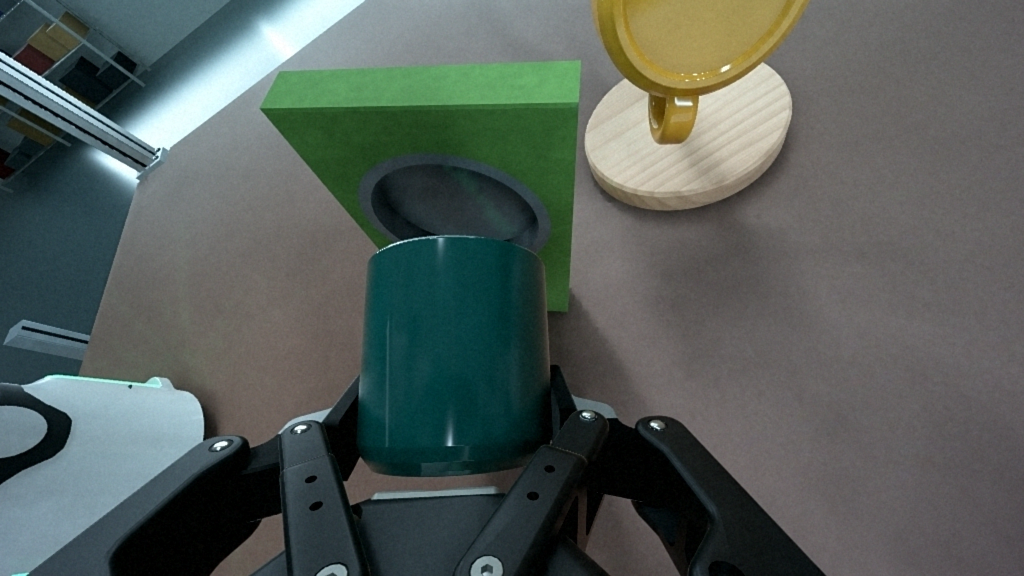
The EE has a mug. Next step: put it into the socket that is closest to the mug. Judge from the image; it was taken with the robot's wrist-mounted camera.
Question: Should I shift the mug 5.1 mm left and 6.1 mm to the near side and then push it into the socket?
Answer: No. That move goes the wrong way. Swing the mug's back end 10.0° left and 5.0° to the near side, pivoting on its leading end. Move the mug 5.1 mm left and 6.1 mm to the far side. Then push it straight in.
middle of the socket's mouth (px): (456, 223)
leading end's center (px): (458, 271)
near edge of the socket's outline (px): (465, 168)
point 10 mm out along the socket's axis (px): (452, 241)
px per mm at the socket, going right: 2.2
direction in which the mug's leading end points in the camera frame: [-0.04, -0.96, 0.29]
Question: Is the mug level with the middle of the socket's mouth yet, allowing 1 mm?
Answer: no
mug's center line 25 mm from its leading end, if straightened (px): (447, 327)
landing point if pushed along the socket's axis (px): (468, 218)
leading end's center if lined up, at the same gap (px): (445, 274)
